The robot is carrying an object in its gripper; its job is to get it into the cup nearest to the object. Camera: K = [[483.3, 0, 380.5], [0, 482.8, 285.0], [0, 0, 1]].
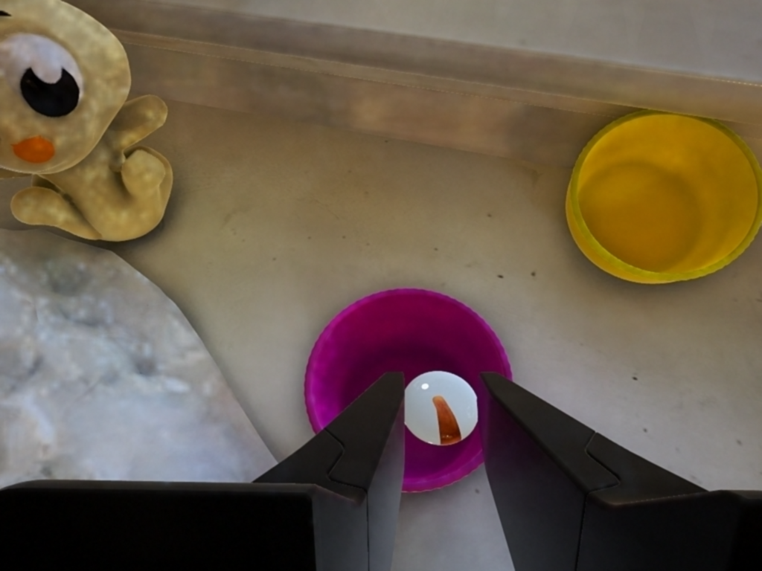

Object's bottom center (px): (439, 412)
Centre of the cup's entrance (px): (407, 378)
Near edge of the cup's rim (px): (396, 481)
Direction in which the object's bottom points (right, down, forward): [0.03, 0.66, 0.75]
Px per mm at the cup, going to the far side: 3.4
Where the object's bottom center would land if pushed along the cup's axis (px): (435, 429)
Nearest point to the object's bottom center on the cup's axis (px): (407, 356)

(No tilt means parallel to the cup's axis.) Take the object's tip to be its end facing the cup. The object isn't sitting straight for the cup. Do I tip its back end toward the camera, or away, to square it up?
Toward

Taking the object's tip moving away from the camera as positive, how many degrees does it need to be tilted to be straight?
12.5°

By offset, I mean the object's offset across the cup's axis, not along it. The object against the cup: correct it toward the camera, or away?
away
